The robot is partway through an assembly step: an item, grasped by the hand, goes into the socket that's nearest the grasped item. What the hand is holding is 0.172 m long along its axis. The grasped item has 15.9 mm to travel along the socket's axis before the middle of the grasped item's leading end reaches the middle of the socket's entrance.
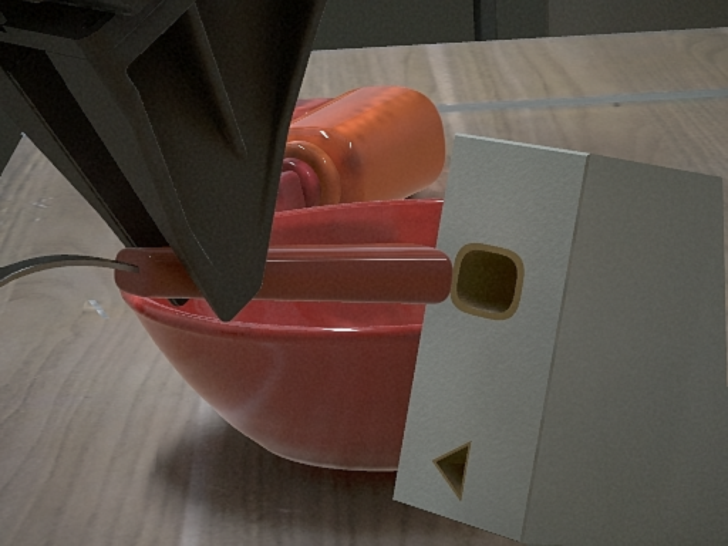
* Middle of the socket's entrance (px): (486, 281)
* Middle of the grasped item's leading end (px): (432, 273)
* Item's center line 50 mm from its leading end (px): (264, 275)
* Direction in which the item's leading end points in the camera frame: [0.78, -0.01, 0.63]
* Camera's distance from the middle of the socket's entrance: 61.7 cm
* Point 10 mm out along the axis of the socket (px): (455, 277)
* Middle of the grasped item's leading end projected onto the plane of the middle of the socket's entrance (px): (482, 280)
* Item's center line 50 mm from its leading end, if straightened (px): (265, 251)
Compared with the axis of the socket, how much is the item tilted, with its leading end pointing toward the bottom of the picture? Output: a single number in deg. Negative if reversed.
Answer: -6
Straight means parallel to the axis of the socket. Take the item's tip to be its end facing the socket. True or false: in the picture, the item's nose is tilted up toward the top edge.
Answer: True
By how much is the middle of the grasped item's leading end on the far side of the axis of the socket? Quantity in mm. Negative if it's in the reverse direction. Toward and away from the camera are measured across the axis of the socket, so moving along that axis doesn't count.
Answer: 2
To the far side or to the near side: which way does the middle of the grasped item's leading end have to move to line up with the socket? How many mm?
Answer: Near side, 2 mm
